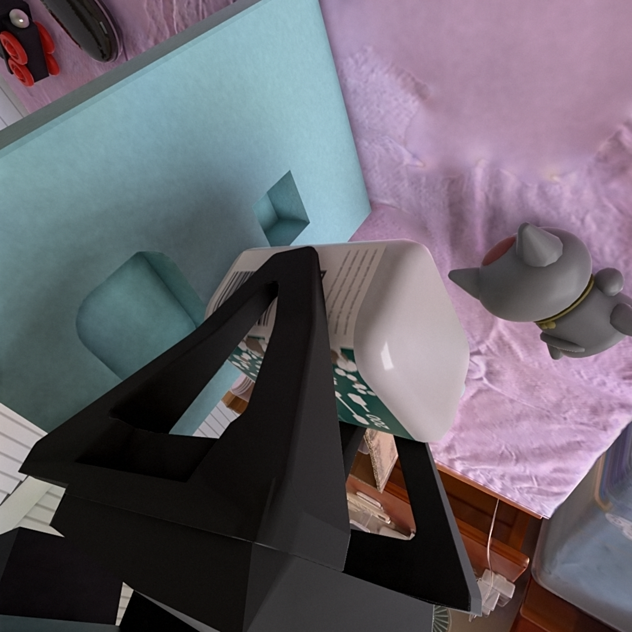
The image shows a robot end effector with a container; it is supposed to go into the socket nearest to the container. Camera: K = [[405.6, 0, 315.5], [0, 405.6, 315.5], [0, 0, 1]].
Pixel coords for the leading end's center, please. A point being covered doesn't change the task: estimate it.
(276, 332)
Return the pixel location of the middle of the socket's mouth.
(164, 338)
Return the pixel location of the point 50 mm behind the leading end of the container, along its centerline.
(397, 346)
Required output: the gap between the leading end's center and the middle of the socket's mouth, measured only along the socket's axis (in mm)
33.2 mm
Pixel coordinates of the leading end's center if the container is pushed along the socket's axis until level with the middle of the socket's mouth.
(218, 313)
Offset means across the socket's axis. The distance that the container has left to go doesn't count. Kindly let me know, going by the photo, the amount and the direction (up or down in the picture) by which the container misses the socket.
Up, 16.4 mm
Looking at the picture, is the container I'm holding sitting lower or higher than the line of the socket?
higher
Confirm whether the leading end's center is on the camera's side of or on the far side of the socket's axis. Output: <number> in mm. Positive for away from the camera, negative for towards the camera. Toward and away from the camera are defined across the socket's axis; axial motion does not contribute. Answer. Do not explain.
20.1
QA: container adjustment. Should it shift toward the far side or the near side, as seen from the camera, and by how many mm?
Near side, 20.1 mm
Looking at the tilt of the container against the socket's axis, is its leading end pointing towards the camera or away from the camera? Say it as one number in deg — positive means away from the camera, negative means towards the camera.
5
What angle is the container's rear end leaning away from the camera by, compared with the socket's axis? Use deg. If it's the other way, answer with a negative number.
-5
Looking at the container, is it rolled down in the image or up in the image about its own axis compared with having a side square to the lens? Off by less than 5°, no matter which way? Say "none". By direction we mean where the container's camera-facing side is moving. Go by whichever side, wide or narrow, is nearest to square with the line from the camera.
Up
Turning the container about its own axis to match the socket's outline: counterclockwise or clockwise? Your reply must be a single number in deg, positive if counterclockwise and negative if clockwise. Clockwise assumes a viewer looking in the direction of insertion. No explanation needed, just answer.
-9
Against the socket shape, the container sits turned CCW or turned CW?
CCW
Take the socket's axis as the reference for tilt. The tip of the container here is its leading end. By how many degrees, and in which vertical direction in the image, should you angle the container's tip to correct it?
8° up
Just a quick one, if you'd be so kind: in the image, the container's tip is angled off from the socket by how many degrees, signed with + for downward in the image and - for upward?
+8°
